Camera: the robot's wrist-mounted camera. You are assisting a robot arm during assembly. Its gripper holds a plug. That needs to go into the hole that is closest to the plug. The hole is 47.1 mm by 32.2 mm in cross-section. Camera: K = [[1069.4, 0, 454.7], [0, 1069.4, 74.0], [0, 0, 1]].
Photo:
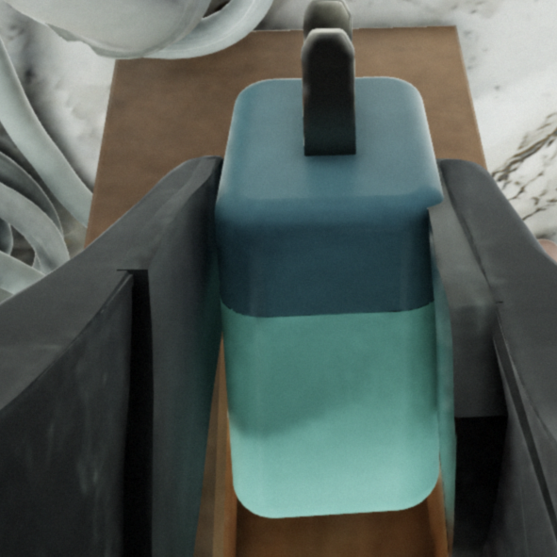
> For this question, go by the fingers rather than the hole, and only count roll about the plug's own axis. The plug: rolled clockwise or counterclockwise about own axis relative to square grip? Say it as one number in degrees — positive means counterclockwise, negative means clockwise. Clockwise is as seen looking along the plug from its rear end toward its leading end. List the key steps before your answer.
Across its leading end, its midline runs from (247, 423) to (422, 413)
Square in the fingers, that would run from (248, 419) to (423, 416)
So it's rolled about 4° counterclockwise
Answer: 4

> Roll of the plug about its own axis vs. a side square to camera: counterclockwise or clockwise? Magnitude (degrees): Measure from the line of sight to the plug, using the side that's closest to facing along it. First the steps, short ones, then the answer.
Across its leading end, its midline runs from (247, 423) to (422, 413)
Square to the camera, that would run from (247, 423) to (422, 413)
So it's rolled about 0°
Answer: 0°

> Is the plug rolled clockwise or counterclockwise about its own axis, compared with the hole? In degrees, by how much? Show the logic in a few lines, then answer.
Across its leading end, its midline runs from (247, 423) to (422, 413)
Matched to the hole, that would run from (247, 425) to (422, 411)
So it's rolled about 2° clockwise
Answer: 2° clockwise

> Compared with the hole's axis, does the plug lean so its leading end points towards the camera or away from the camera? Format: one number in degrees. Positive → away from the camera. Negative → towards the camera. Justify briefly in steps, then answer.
Leading end at (336, 418)
50 mm back along its center line: (328, 101)
If it were straight, that would be at (334, 175)
The difference has a component of 90.2 px away from the camera
At about 5.71 px/mm, that's 90.2 / 5.71 = 15.8 mm
Its rear end leans asin(15.8 / 50) = 18° that way, so its leading end points towards the camera
Answer: -18

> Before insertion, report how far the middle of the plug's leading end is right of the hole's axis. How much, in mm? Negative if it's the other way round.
0.6

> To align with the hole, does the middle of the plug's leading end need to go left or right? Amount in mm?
0.6 mm left

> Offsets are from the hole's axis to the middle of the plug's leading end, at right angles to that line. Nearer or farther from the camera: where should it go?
farther

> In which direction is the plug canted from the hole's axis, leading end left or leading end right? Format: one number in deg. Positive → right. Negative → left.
1
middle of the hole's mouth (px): (332, 439)
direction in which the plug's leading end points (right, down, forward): [-0.02, 0.93, 0.37]
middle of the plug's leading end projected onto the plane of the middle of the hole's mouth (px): (336, 462)
